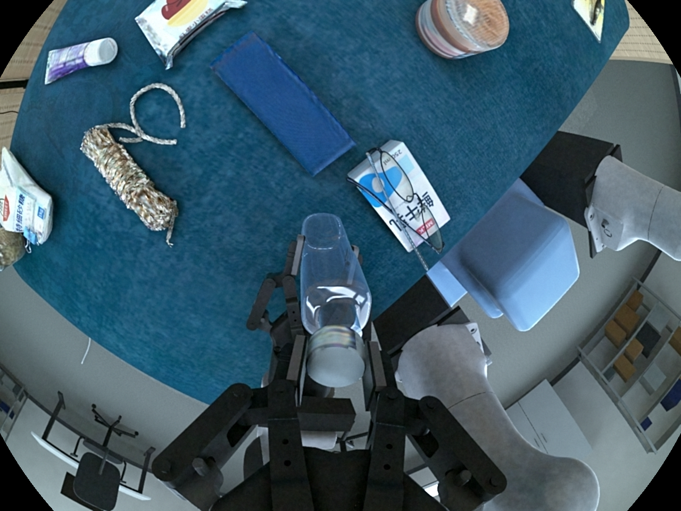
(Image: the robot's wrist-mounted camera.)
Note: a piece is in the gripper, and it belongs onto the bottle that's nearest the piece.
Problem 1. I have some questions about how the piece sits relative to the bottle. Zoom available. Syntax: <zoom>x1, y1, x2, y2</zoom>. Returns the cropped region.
<zoom>280, 280, 390, 390</zoom>
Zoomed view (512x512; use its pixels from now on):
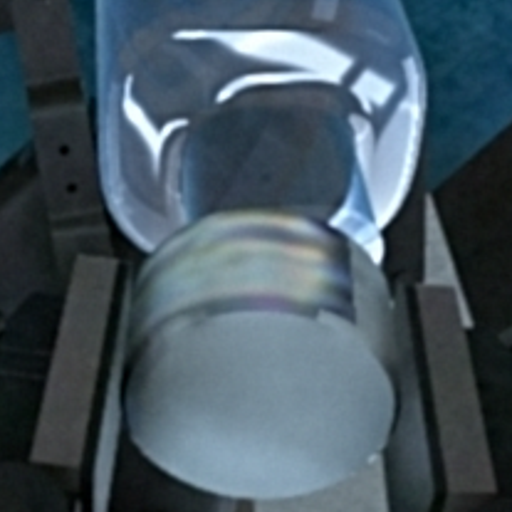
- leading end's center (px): x=261, y=313
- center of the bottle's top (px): x=287, y=278
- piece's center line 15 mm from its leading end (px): x=260, y=394
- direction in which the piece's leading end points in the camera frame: [-0.01, -0.37, 0.93]
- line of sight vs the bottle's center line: 47 degrees
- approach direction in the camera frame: [-0.13, -0.47, 0.88]
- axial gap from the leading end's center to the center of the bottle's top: 5.6 mm
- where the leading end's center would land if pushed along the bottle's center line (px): x=256, y=282
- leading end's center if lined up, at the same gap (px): x=293, y=309

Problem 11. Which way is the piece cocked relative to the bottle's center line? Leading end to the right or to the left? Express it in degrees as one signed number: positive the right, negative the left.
6

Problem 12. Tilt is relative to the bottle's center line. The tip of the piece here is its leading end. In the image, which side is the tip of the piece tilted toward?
Right

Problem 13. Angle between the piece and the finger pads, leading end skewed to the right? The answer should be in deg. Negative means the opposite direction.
-1

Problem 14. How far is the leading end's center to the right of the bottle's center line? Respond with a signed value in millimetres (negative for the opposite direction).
-4.2

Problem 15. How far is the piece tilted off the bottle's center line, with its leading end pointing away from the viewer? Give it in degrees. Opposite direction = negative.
7

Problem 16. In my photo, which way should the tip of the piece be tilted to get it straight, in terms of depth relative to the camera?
Toward the camera
